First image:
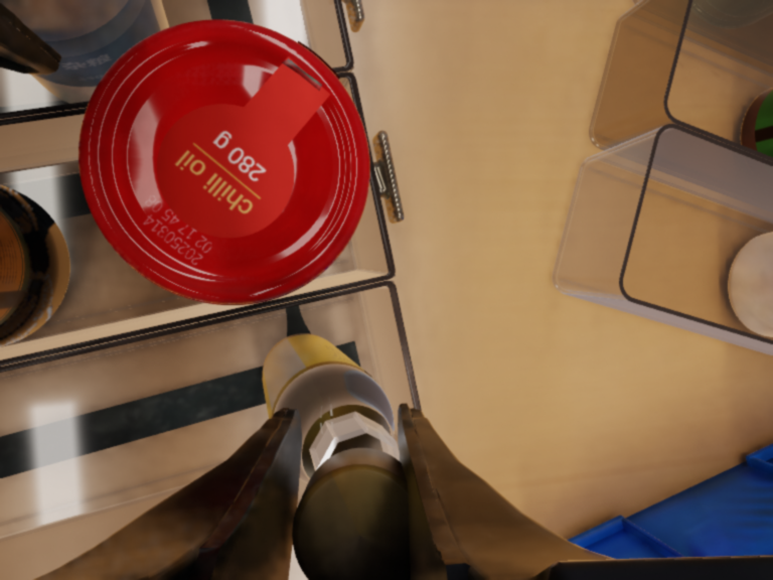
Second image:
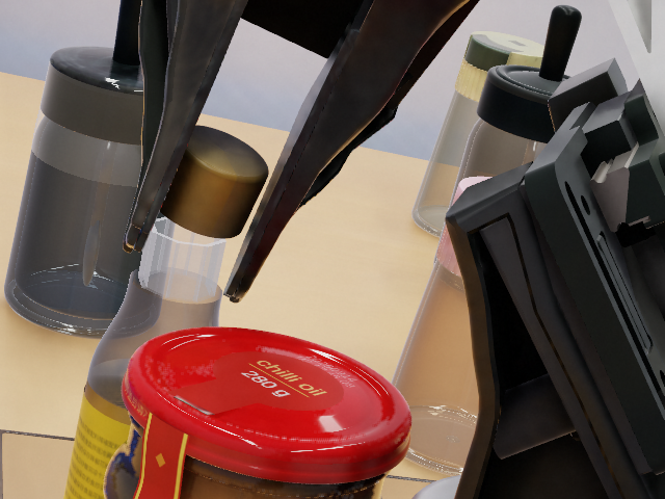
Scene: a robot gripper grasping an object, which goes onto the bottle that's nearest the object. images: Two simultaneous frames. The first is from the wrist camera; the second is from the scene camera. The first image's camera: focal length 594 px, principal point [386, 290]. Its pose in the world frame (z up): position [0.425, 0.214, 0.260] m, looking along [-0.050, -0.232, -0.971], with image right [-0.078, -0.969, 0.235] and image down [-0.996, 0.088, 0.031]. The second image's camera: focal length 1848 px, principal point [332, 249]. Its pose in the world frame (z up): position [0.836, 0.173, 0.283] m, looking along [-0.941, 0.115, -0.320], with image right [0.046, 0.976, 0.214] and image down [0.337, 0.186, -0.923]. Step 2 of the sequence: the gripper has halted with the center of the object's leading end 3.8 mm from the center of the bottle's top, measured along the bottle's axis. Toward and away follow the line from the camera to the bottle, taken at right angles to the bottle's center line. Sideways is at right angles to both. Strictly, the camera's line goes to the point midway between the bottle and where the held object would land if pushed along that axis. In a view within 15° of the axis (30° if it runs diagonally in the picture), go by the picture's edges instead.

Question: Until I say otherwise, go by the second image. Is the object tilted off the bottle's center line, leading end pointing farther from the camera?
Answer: Yes

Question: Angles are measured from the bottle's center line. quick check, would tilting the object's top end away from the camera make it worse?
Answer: no

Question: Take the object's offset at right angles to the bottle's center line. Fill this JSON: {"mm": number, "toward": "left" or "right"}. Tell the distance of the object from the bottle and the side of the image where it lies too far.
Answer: {"mm": 1, "toward": "right"}

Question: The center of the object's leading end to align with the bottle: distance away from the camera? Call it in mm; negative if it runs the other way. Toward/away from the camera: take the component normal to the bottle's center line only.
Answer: -7

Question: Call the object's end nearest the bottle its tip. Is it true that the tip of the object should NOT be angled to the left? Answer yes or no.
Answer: yes

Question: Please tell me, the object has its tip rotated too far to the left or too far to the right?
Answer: Too far to the left.
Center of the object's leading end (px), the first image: [361, 507]
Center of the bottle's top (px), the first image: [361, 471]
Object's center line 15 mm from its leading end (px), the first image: [360, 528]
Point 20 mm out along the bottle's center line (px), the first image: [380, 503]
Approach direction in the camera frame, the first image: [-0.24, -0.03, 0.97]
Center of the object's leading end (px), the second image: [195, 210]
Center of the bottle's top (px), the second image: [187, 231]
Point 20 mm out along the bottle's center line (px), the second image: [201, 159]
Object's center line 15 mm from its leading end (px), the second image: [217, 163]
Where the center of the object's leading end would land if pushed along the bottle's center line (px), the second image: [192, 223]
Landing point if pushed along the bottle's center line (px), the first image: [358, 500]

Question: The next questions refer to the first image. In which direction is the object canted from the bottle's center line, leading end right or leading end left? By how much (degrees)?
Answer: Right, 8 deg

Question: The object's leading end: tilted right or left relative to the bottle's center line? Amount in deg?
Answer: Right, 8 deg
